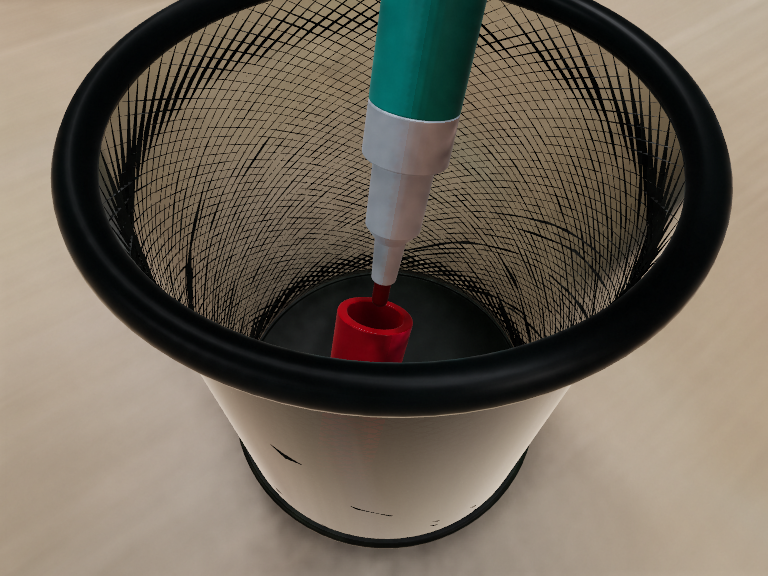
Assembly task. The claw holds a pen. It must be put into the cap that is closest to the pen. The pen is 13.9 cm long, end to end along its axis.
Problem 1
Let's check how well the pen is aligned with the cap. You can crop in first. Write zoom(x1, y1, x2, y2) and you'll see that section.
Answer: zoom(280, 160, 460, 340)
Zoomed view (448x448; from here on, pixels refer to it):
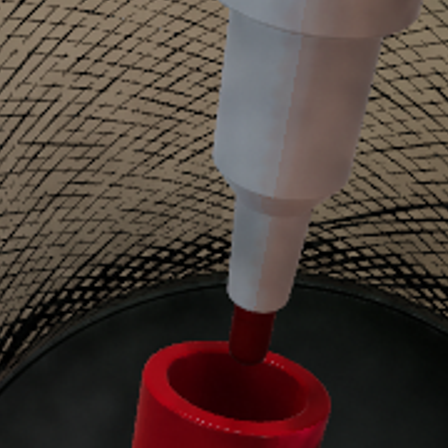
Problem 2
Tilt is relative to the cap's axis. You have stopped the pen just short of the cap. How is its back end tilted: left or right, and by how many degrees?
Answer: Left, 2°
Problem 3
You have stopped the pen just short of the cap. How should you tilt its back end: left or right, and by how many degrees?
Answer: Right, 2°
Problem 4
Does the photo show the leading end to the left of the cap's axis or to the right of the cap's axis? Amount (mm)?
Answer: 0 mm
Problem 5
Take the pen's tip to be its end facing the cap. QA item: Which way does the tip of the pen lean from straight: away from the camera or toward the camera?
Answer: The tip leans 12° away from the camera.
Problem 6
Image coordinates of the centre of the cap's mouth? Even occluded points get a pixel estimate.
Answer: [238, 383]
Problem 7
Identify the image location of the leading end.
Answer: [246, 360]
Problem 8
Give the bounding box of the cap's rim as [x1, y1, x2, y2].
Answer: [168, 350, 306, 420]
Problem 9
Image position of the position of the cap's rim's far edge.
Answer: [245, 353]
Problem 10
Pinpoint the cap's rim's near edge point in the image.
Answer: [231, 416]
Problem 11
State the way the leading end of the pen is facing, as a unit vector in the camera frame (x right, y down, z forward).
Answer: [-0.15, 0.80, 0.59]
